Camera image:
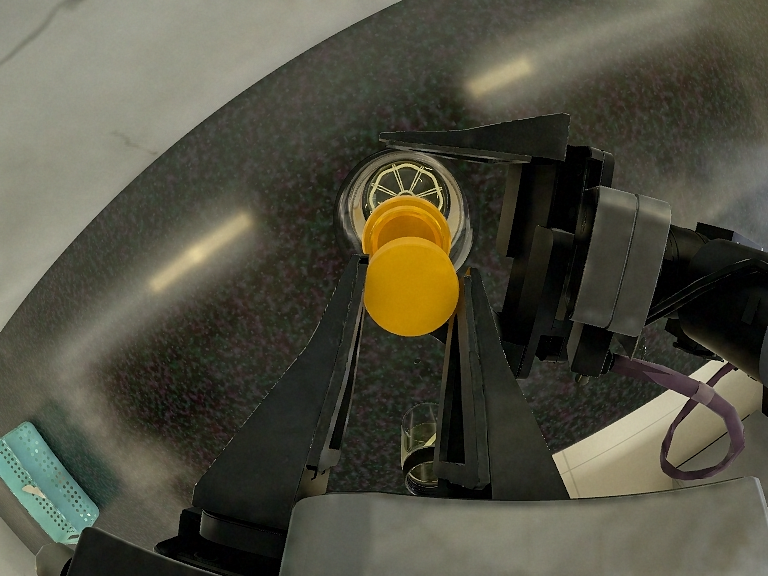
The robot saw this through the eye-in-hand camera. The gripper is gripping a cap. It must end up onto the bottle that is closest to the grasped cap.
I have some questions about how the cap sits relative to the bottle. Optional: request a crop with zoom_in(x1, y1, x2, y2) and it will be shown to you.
zoom_in(320, 180, 550, 410)
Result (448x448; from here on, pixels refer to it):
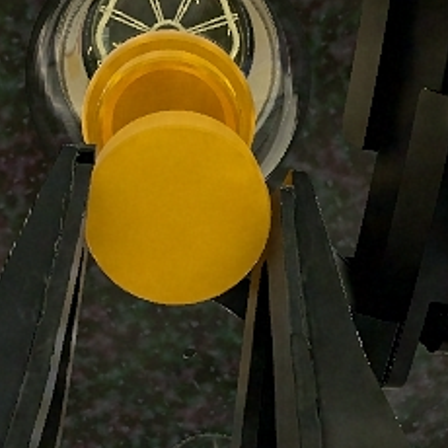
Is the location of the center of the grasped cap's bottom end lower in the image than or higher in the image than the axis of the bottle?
Lower
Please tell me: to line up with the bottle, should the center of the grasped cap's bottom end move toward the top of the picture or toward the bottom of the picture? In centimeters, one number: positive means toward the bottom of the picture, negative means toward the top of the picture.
-1.06
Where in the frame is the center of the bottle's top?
(168, 131)
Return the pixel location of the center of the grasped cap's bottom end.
(175, 197)
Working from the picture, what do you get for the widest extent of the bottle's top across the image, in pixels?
151
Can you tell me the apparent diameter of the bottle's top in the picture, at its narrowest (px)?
148
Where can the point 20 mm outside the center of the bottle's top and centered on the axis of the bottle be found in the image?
(169, 156)
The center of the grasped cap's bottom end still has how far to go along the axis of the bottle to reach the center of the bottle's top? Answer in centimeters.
Hard to tell from nearly end-on: probably 0.00 to 1.20 cm. A side view would settle it.
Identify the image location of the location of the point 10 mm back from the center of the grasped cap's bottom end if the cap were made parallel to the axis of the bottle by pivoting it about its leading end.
(176, 213)
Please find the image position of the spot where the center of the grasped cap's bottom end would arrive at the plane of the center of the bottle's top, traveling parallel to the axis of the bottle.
(175, 194)
